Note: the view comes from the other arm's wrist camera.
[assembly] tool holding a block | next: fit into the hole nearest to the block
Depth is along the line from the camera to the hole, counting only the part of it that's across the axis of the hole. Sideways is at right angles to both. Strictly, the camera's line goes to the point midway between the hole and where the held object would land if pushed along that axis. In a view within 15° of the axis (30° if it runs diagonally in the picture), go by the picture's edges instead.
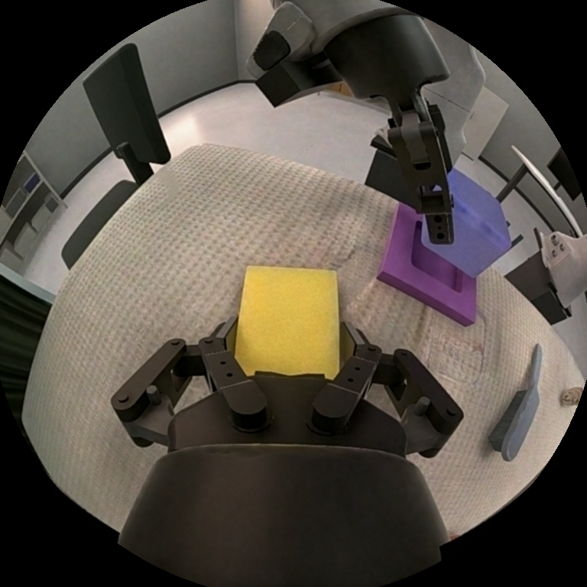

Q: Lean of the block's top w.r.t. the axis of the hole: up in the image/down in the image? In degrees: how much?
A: 0°
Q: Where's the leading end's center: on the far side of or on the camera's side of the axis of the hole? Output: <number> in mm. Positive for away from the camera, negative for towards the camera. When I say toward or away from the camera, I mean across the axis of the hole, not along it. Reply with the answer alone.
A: -2.3
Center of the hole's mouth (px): (439, 253)
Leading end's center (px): (449, 238)
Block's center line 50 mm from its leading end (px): (478, 205)
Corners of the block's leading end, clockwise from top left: (424, 202), (471, 234), (473, 280), (419, 244)
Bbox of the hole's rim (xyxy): [409, 217, 462, 295]
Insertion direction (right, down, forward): [-0.04, 0.38, 0.92]
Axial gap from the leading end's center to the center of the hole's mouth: 26.0 mm
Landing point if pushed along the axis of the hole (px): (436, 251)
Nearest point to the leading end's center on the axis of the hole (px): (453, 240)
